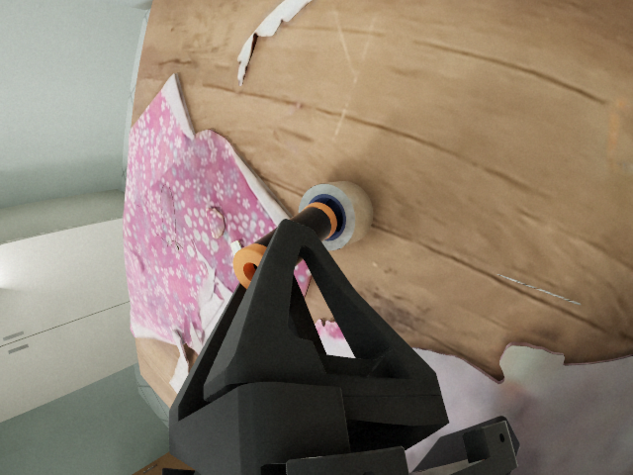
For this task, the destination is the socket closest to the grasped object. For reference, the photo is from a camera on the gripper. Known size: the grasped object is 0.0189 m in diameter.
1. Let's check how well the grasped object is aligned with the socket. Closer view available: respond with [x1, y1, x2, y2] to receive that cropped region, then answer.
[170, 180, 370, 380]
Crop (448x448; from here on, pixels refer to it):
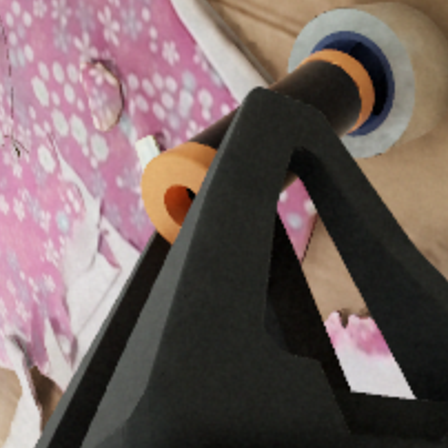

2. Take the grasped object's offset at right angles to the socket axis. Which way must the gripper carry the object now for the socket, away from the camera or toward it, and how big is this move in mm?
Toward the camera, 1.5 mm.

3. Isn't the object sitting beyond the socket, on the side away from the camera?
Yes

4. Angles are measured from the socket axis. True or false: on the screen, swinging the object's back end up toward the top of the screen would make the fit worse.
False

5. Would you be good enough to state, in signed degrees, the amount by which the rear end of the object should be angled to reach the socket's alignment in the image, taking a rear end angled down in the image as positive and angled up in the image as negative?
-12°

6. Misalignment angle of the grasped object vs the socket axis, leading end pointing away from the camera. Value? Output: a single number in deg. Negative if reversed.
4
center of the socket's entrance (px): [347, 84]
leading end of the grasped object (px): [335, 90]
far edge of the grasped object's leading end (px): [301, 100]
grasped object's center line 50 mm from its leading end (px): [208, 189]
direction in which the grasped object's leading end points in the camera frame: [0.43, -0.37, 0.82]
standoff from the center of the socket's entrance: 3.0 mm
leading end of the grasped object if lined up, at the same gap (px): [340, 86]
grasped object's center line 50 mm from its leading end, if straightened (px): [173, 136]
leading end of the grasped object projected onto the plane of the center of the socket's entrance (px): [343, 88]
